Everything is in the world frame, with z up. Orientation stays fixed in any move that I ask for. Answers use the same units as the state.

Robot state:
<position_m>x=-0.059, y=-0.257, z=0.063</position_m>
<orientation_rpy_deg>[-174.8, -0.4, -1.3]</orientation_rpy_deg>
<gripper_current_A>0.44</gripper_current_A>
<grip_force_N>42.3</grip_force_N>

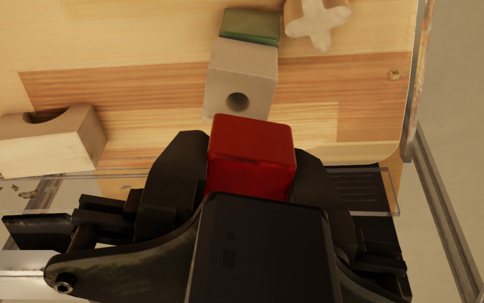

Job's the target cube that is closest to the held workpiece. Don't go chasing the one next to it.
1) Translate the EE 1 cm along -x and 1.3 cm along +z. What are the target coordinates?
x=-0.069, y=-0.257, z=0.076
